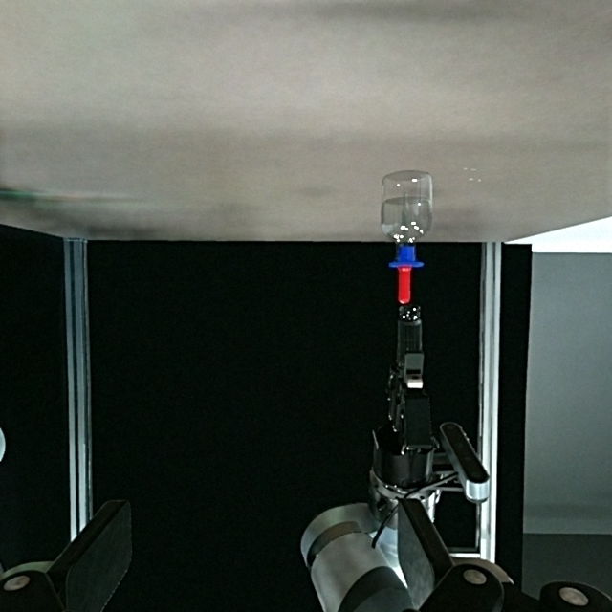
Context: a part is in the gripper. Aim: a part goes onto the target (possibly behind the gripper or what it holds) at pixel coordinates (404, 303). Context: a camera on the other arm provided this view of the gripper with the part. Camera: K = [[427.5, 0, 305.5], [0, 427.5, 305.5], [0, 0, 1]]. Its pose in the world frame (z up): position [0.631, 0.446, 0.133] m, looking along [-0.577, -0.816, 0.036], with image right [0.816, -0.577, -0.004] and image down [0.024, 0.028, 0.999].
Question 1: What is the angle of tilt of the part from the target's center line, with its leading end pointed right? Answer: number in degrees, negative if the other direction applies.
-1
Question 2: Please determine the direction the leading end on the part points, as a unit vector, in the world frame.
[0.09, 0.27, -0.96]
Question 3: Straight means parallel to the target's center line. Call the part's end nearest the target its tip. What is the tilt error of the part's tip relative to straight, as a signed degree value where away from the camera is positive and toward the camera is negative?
-17°
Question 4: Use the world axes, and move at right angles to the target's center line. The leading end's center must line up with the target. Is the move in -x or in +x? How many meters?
0.0065 m -x
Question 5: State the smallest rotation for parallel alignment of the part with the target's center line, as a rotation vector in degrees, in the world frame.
[-16, 5, 0]
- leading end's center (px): (409,307)
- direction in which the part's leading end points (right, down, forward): [-0.08, -0.95, -0.31]
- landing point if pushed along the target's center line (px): (409,303)
